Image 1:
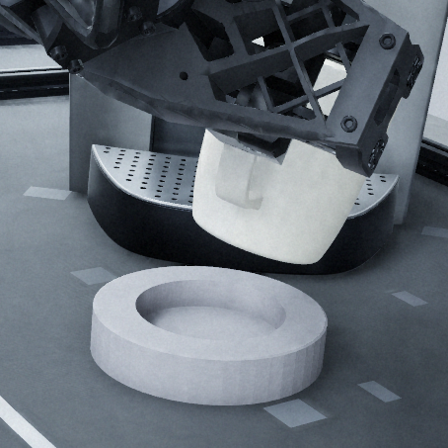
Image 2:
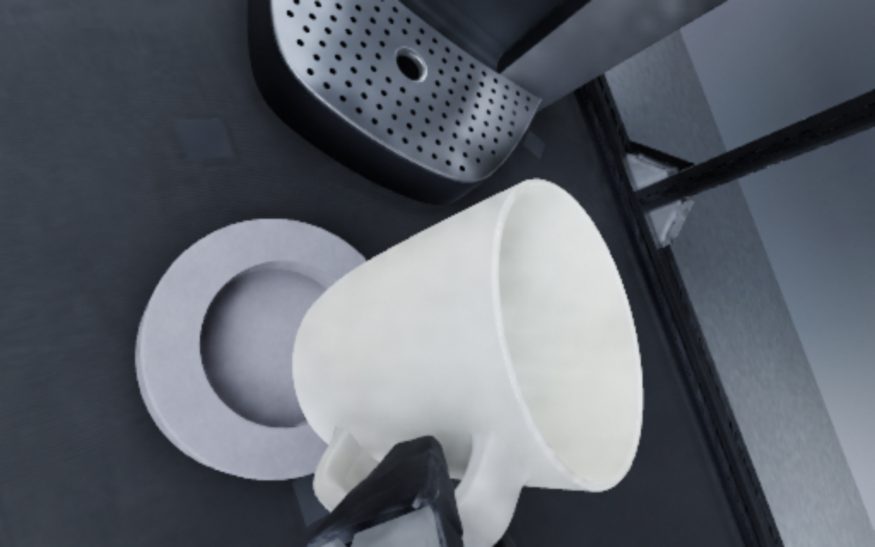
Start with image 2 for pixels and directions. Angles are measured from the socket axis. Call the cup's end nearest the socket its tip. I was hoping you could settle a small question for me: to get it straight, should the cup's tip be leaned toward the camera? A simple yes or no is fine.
No

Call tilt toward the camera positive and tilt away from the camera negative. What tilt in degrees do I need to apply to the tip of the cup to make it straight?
-15°

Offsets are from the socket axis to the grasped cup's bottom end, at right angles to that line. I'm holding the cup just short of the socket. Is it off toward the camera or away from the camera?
It's off away from the camera.

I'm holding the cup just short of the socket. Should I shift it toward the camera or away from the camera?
I should shift it toward the camera.

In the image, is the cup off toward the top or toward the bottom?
Bottom
